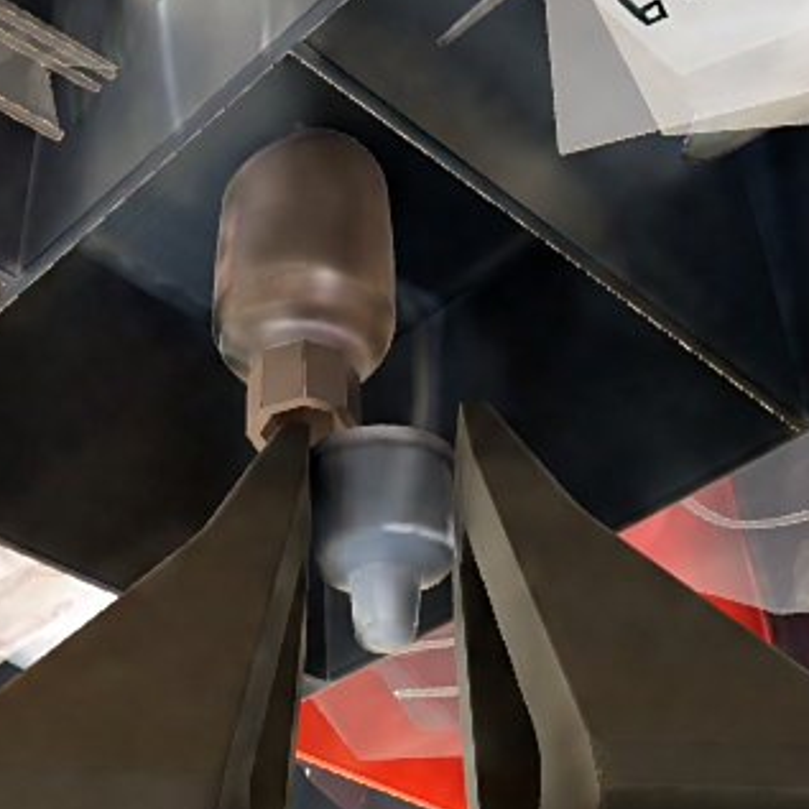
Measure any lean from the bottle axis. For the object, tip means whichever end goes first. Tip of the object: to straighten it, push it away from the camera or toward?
Away
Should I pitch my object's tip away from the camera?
Yes.
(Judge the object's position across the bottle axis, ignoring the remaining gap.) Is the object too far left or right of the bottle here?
right
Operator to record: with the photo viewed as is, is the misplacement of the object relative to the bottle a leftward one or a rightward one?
Rightward
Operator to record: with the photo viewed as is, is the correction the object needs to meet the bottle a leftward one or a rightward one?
Leftward
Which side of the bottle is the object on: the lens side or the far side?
the far side
